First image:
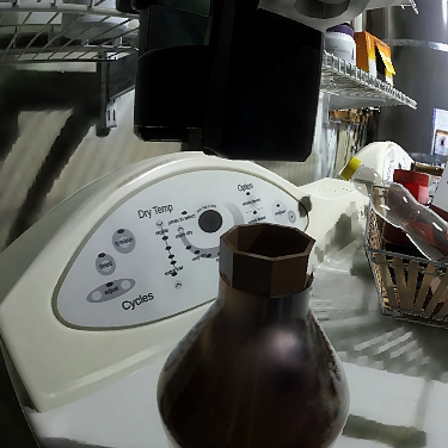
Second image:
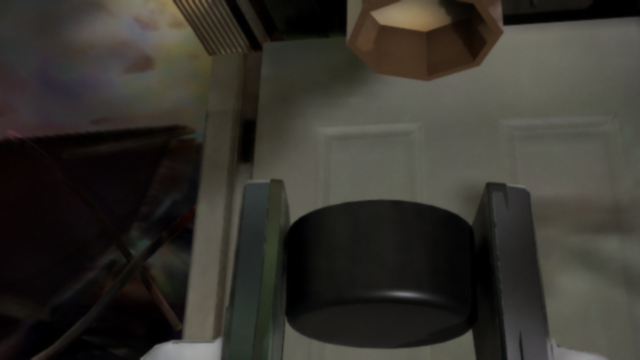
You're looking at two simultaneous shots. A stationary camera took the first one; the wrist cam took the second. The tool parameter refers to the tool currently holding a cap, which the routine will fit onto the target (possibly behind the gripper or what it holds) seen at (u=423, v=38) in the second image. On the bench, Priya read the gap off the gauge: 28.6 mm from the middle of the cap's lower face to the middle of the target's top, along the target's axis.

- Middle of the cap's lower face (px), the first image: [203, 125]
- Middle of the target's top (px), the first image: [268, 238]
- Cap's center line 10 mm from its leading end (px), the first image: [204, 81]
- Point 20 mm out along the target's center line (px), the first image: [274, 162]
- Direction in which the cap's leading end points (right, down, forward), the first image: [-0.05, 0.94, 0.34]
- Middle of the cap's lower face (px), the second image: [379, 236]
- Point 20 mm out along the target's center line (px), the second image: [427, 146]
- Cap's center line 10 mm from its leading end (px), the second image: [380, 294]
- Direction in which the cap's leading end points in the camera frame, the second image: [0.03, -0.90, 0.44]
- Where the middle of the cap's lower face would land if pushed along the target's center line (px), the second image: [379, 91]
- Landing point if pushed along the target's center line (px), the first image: [201, 242]
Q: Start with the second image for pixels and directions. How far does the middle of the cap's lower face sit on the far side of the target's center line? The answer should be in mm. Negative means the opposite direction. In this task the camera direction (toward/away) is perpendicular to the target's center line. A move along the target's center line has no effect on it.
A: 15.6
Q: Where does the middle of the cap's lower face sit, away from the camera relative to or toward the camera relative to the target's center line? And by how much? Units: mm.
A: 15.6 mm away
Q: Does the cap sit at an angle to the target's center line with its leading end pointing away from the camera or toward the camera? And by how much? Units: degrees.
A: 1 degree away
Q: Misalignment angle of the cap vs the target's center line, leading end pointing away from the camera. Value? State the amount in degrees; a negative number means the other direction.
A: 1
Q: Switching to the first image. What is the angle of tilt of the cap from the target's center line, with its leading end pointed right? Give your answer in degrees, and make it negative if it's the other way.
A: -1
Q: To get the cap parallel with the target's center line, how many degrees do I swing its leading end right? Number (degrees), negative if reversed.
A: 1
